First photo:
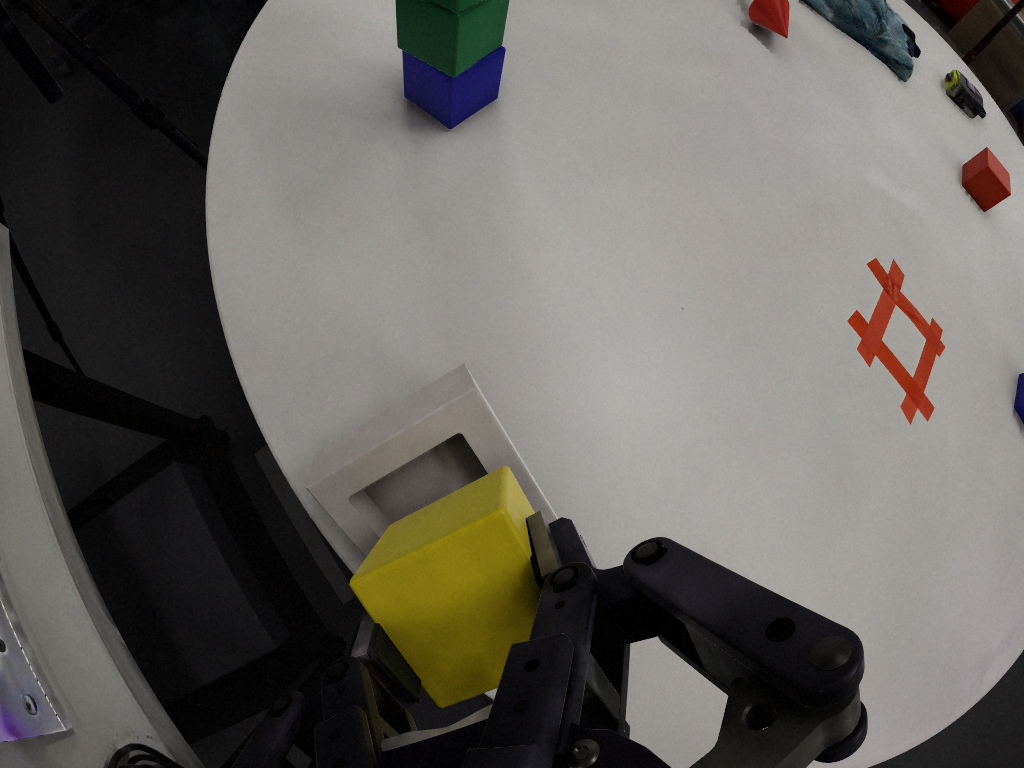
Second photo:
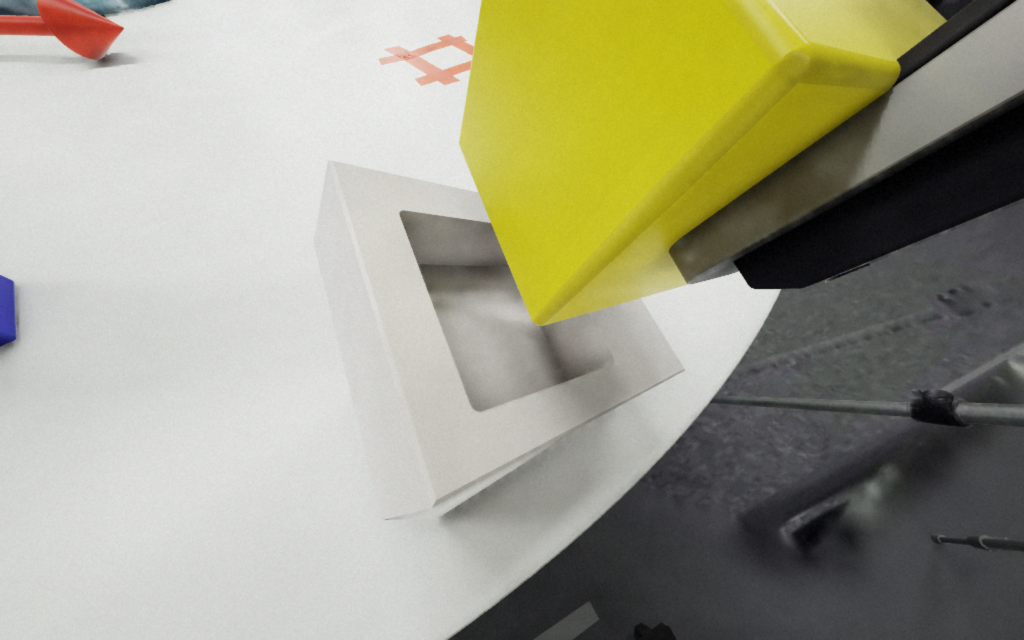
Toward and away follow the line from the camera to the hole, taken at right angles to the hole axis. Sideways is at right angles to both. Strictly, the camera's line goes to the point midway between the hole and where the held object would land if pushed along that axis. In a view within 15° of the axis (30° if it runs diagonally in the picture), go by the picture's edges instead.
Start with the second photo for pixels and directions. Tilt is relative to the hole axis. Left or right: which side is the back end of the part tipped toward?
Left

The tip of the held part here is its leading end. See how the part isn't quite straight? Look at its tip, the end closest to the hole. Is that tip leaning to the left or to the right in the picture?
Right

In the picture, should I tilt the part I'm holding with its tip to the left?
Yes

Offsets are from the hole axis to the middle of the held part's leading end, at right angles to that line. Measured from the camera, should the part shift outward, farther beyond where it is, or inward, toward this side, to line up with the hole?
Inward

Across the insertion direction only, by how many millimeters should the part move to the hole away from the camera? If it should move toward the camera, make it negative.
-13.6 mm

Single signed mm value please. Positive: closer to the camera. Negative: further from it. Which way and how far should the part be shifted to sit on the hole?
13.6

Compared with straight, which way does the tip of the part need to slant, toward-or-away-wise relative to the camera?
Toward the camera
